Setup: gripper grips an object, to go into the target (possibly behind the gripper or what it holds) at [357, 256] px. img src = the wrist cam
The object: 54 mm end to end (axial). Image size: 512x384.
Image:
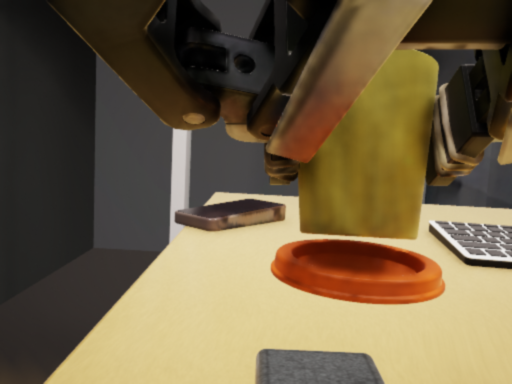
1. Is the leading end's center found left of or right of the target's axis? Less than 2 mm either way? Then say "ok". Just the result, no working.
ok
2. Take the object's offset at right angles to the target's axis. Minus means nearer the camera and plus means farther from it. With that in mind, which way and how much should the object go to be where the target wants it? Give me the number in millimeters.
-5.8 mm
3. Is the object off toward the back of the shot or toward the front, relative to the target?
Toward the back
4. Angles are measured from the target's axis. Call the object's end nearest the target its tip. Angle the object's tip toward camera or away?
away
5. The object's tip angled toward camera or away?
toward
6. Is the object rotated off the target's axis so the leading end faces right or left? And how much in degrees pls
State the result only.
2.0 degrees right
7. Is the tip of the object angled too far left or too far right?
Too far right
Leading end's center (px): (357, 236)
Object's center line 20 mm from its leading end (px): (360, 173)
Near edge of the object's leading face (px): (356, 236)
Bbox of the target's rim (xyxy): [293, 242, 424, 275]
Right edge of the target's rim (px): (424, 263)
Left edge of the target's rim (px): (292, 250)
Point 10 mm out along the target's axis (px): (359, 224)
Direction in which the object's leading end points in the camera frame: [-0.06, 1.00, -0.08]
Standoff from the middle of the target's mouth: 5.2 mm
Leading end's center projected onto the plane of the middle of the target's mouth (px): (356, 252)
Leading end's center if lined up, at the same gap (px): (358, 240)
